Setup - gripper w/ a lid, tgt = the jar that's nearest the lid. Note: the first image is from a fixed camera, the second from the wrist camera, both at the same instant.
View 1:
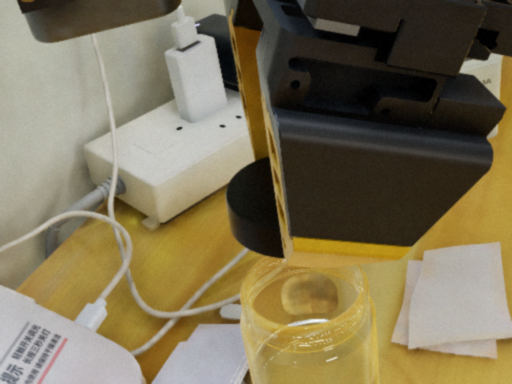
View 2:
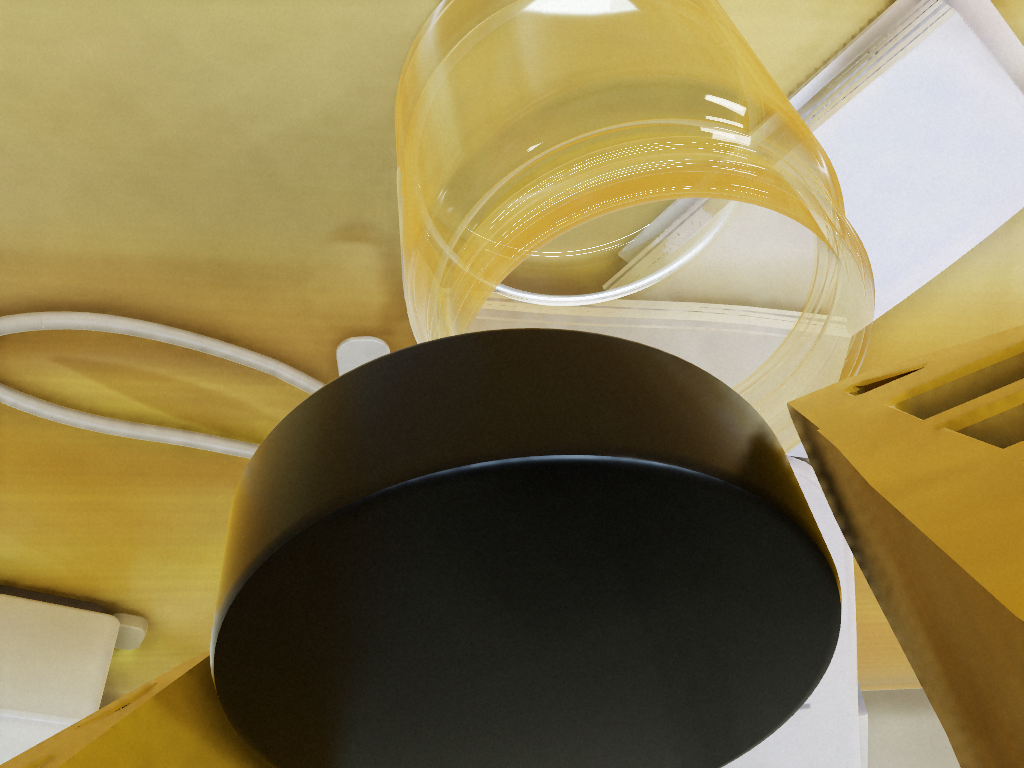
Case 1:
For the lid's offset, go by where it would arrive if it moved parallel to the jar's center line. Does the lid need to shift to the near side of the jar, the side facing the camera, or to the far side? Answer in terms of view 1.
near
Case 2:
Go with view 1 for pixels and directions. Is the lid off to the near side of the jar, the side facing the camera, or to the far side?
far
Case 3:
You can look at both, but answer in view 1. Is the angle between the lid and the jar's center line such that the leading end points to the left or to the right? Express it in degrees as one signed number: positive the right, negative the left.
-3
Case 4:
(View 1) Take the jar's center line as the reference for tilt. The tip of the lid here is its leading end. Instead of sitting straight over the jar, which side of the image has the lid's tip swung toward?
Left
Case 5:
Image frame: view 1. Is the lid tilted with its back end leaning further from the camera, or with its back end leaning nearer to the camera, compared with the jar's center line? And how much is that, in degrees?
0°
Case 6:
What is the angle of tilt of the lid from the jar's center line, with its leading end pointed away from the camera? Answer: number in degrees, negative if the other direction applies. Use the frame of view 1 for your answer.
0
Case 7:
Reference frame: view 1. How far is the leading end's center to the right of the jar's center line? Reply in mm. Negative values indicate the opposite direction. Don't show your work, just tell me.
1
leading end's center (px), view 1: [298, 217]
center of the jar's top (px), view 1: [303, 284]
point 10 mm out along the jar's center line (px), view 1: [300, 262]
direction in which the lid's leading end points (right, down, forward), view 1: [0.09, 0.83, 0.56]
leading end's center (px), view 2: [517, 544]
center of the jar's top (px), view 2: [657, 372]
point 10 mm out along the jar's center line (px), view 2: [682, 444]
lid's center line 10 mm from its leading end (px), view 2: [530, 640]
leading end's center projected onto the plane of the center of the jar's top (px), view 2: [496, 411]
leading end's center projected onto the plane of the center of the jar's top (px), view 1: [303, 254]
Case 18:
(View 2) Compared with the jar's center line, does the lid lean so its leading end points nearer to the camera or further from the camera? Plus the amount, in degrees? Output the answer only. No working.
3° further
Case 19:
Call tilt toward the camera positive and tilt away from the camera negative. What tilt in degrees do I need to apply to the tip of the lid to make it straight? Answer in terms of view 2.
+3°
